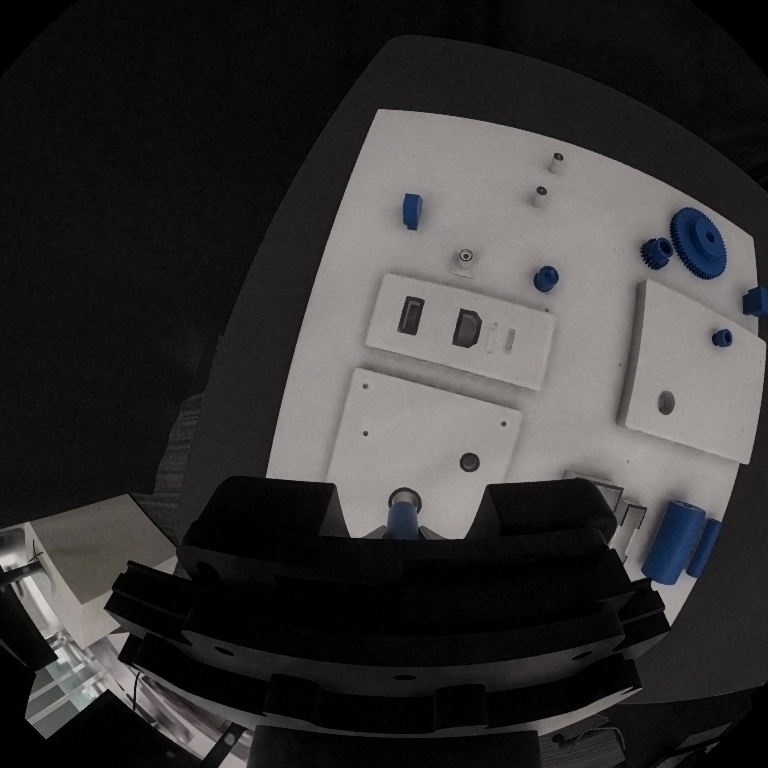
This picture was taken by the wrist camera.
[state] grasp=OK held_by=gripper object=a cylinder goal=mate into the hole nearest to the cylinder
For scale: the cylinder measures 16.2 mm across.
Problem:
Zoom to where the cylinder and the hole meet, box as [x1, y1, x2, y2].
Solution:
[360, 440, 470, 550]
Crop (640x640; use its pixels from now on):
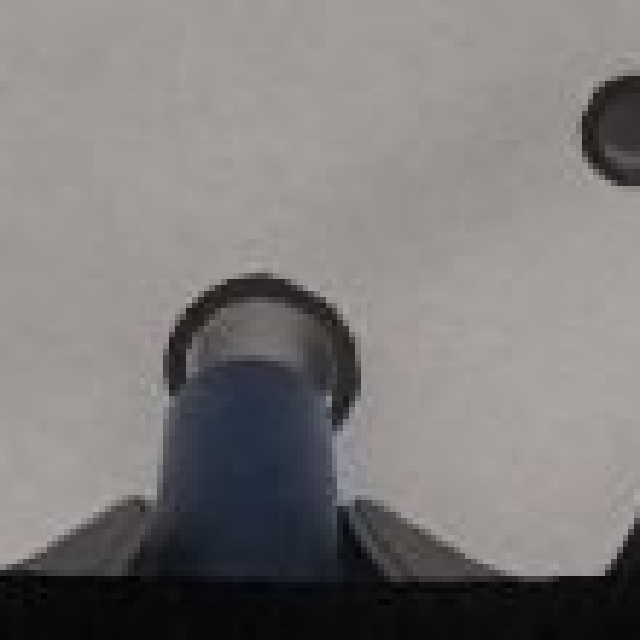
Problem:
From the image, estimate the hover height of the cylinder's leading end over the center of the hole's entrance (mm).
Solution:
29
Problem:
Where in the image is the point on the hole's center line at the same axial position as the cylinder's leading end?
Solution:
(228, 463)
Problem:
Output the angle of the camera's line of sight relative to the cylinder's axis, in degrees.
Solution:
22
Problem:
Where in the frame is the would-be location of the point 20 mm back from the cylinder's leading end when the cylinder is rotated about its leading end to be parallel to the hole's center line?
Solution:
(219, 509)
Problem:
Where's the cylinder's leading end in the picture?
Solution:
(247, 431)
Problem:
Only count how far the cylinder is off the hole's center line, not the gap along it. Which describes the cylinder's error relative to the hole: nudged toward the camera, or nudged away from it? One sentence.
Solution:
It's nudged toward the camera.
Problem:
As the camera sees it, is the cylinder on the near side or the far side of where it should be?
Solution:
the near side
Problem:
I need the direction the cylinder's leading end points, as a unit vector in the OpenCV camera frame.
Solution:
[0.05, 0.01, 1.00]
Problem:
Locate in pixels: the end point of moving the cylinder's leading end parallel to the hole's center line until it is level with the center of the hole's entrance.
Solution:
(279, 342)
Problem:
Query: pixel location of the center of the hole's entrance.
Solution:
(262, 371)
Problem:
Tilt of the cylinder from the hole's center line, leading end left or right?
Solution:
Left
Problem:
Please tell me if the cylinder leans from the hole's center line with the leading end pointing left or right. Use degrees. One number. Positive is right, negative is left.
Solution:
-7
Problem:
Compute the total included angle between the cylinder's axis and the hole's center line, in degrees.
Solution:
7
